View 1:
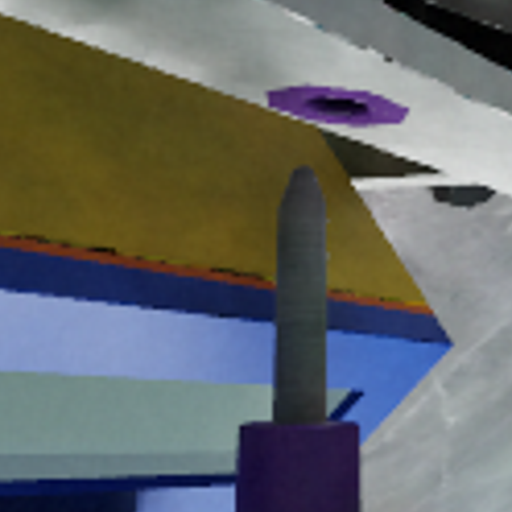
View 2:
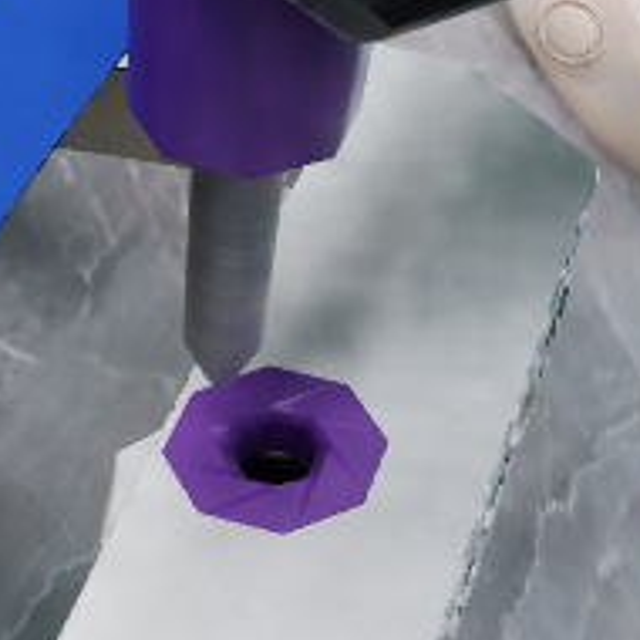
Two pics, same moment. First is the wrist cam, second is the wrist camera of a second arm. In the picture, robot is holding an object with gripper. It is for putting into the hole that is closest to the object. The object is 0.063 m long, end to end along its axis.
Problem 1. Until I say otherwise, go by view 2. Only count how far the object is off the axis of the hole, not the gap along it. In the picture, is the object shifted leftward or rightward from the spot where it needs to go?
It's shifted leftward.
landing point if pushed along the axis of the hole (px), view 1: [310, 111]
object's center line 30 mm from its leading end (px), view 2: [246, 86]

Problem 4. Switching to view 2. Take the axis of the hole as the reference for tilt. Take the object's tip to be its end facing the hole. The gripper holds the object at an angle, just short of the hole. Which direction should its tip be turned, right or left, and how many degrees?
Right, 4 degrees

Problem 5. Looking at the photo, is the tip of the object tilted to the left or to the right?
To the left.
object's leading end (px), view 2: [220, 374]
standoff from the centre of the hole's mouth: 7 mm

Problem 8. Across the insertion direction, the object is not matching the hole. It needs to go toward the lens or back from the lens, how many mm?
Toward the lens, 2 mm.

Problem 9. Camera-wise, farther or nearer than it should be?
Farther
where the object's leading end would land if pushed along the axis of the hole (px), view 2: [222, 432]
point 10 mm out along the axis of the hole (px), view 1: [327, 189]
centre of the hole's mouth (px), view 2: [275, 446]
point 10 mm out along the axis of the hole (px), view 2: [276, 363]
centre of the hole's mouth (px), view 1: [337, 107]

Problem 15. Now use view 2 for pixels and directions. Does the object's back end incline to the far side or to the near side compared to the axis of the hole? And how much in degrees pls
near side, 5°

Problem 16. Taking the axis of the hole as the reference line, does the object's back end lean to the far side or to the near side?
near side
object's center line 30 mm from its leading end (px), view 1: [299, 441]
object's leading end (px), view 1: [303, 168]
